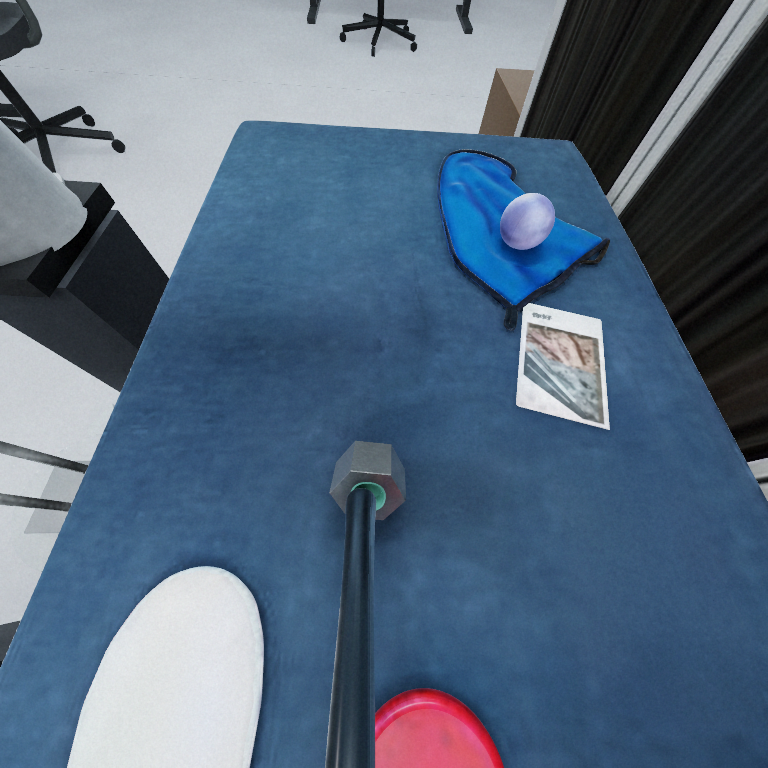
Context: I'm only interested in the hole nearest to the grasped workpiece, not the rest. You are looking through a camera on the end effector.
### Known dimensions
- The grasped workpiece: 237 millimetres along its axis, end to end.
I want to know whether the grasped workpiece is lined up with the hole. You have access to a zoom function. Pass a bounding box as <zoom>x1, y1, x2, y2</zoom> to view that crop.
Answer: <zoom>270, 420, 480, 630</zoom>
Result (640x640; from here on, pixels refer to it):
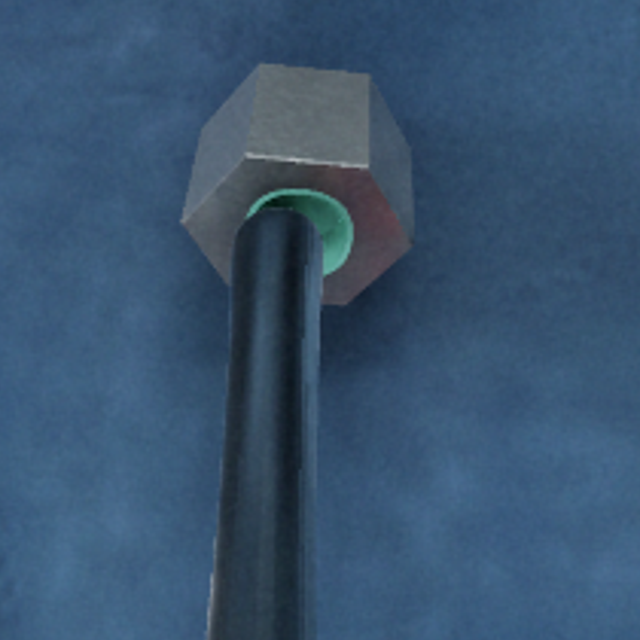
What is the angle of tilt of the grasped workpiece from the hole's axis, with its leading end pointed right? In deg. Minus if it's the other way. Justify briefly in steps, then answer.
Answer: Leading end at x=278, y=240
50 mm back along its center line: x=268, y=468
If it were straight, that would be at x=253, y=472
The difference has a component of 15.0 px right
At about 5.73 px/mm, that's 15.0 / 5.73 = 2.6 mm
Its rear end leans asin(2.6 / 50) = 3° that way, so its leading end points left
Answer: -3
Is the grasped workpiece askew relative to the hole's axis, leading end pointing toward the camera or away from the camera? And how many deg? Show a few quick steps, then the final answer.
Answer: If it were straight, the grasped workpiece would be seen about 50° from end-on
It's seen about 48° from end-on
Its rear end leans 50 - 48 = 2° toward the camera, so its leading end points away from the camera
Answer: Away, 2 degrees
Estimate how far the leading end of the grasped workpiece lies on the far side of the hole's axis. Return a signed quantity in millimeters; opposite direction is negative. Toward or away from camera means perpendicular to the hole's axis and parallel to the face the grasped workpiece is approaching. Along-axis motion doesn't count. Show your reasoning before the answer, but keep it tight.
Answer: Leading end at x=278, y=240, hole at x=298, y=235
Gap along the axis ≈ 3.1 mm
Pushed straight in, it lands at x=279, y=228
Its miss has a component of 4.8 px toward the camera
Scale that way ≈ 3.08 px/mm
Offset = 4.8 / 3.08 = 1.6 mm
Answer: -1.6
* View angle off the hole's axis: 50 degrees
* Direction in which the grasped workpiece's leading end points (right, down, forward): [-0.03, -0.47, 0.88]
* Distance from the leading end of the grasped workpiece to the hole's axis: 4.7 mm
